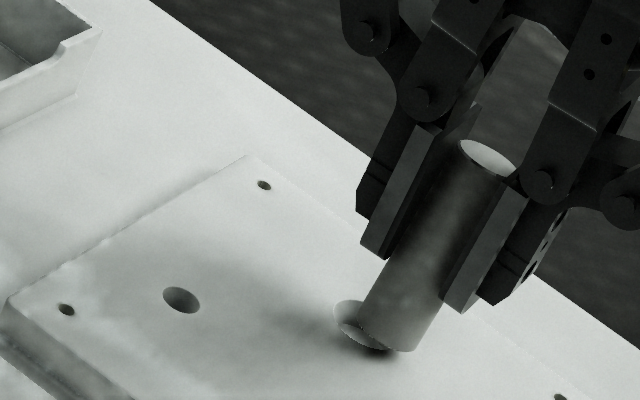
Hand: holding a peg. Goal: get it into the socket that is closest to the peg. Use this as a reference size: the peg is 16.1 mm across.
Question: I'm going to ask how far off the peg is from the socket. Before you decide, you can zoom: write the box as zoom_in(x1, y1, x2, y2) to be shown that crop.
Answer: zoom_in(250, 90, 560, 400)
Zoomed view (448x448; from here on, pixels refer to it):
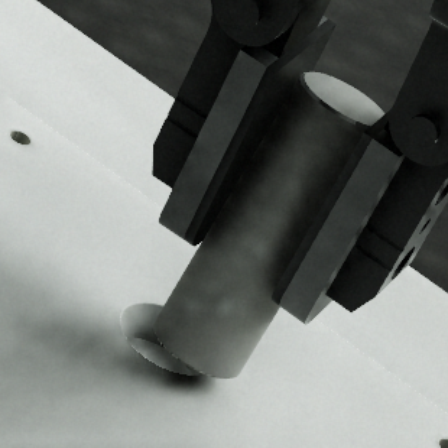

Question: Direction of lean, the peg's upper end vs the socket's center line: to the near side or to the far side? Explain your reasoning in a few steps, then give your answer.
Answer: If it were straight, the peg would be seen about 58° from end-on
It's seen about 68° from end-on
Its upper end leans 68 - 58 = 10° to the far side, so its lower end points to the near side
=> Far side

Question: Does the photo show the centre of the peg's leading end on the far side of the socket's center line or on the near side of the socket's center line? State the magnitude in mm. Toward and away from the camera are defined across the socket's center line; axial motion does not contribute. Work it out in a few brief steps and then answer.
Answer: Lower end at [195, 350], socket at [169, 338]
Gap along the axis ≈ 3.8 mm
Pushed straight in, it lands at [185, 367]
Its miss has a component of 17.3 px to the near side
Scale that way ≈ 3.29 px/mm
Offset = 17.3 / 3.29 = 5.3 mm
=> 5.3 mm to the near side

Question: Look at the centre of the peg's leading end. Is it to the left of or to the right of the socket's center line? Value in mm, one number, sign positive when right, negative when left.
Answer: 4.7

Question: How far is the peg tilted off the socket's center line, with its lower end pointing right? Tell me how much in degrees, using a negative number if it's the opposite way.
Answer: -1

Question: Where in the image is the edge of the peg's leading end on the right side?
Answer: [238, 376]

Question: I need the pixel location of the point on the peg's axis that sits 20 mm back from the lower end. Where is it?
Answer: [255, 250]

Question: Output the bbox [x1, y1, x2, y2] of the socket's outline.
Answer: [121, 302, 216, 374]

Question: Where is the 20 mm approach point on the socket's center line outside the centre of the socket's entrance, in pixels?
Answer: [221, 245]

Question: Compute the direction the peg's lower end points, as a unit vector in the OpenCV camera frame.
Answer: [-0.47, 0.81, 0.34]
